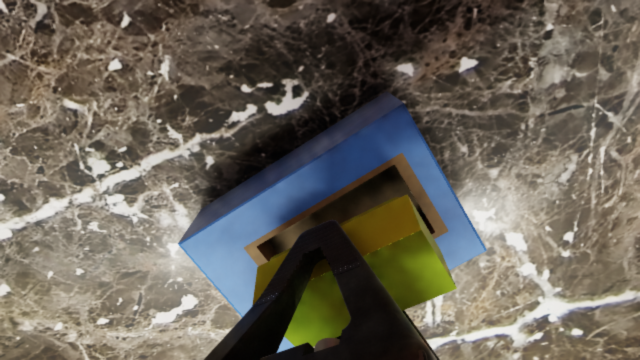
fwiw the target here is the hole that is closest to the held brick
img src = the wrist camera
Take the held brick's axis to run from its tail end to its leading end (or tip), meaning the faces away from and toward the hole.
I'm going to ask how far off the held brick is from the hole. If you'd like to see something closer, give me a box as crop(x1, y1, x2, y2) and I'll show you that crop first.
crop(160, 0, 520, 360)
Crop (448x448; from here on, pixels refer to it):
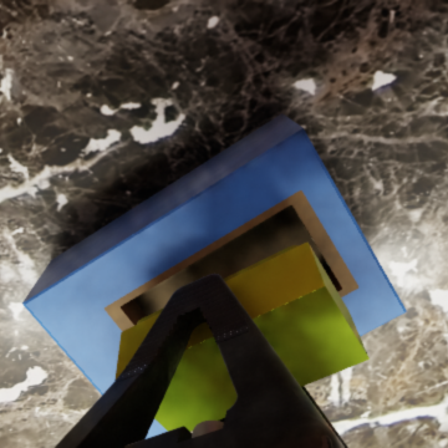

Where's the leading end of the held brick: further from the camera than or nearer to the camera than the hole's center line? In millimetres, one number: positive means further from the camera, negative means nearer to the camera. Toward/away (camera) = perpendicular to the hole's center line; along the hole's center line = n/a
-3

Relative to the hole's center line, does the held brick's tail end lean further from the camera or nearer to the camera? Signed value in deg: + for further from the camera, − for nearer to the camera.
14

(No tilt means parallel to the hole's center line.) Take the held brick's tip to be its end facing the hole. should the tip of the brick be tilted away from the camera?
yes

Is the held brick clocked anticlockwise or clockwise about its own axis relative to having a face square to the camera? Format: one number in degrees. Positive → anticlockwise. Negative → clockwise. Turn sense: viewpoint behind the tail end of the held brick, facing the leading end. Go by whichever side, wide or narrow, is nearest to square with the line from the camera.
23

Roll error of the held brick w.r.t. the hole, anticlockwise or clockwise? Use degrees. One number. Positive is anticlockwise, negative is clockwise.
-1

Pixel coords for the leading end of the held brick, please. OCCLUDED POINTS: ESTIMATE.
[233, 310]

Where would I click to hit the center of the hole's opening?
[230, 298]

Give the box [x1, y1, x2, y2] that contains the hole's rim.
[119, 204, 343, 380]

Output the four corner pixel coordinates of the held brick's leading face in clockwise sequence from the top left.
[132, 322], [299, 240], [334, 299], [177, 369]

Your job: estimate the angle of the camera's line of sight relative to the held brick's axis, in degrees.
44 deg

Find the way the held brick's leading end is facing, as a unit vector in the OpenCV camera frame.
[-0.04, -0.55, 0.84]

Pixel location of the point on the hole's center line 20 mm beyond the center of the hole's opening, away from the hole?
[235, 329]

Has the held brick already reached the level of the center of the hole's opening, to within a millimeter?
No

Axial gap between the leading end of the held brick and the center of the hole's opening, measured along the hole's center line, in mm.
14 mm

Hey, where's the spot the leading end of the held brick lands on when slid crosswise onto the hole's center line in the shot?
[234, 319]

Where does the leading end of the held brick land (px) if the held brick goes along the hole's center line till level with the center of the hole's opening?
[229, 289]

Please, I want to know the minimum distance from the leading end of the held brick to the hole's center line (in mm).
3 mm
